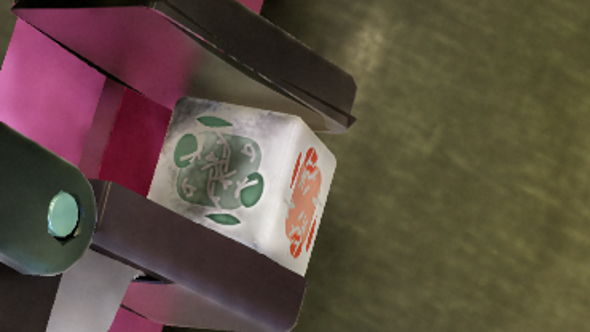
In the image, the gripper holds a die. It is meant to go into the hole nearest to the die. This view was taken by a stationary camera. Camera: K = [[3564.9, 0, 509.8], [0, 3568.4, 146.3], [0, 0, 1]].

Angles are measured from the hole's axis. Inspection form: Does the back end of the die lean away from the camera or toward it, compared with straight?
The back end leans 5° away from the camera.
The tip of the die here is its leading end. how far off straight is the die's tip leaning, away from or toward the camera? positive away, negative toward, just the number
-5°
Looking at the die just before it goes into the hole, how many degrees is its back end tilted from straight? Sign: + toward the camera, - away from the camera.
-5°
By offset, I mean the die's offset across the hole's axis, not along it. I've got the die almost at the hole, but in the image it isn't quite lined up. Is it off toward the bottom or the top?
bottom
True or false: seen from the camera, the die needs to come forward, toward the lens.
False
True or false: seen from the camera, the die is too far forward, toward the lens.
True
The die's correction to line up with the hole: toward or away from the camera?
Away
